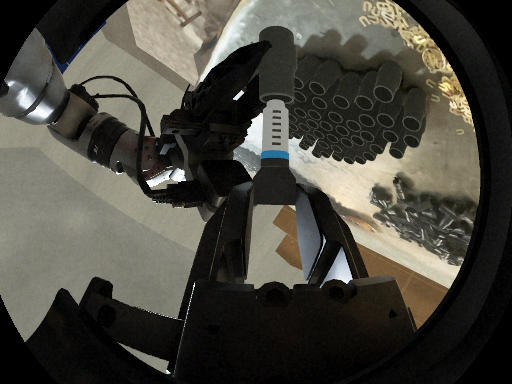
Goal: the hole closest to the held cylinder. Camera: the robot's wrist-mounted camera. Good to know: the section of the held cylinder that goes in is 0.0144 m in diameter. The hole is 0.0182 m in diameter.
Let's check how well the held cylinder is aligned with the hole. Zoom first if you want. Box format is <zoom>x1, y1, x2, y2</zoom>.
<zoom>180, 80, 330, 230</zoom>
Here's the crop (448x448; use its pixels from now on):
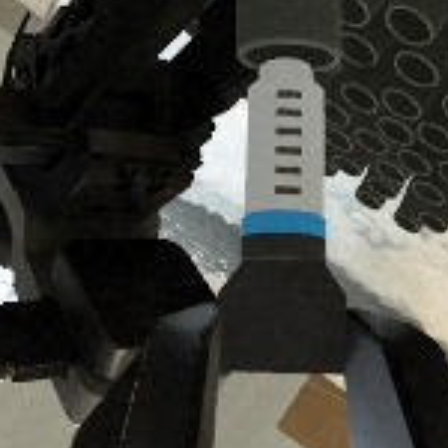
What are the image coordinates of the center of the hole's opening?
[289, 59]
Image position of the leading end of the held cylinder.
[286, 69]
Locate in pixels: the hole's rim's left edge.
[242, 58]
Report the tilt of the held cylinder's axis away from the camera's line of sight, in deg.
63.5
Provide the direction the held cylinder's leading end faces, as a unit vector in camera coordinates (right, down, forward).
[0.03, -1.00, -0.01]
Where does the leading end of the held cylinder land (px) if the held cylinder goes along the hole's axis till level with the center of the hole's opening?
[286, 53]
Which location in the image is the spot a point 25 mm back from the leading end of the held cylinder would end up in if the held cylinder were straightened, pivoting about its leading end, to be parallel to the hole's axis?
[284, 194]
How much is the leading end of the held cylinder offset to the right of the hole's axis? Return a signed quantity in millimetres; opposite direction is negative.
-0.6
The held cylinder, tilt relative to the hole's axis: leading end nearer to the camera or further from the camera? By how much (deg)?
8.2 deg further
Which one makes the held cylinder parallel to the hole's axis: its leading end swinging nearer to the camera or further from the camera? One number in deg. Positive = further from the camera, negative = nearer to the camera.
-8.2
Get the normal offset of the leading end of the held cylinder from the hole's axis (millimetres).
3.5
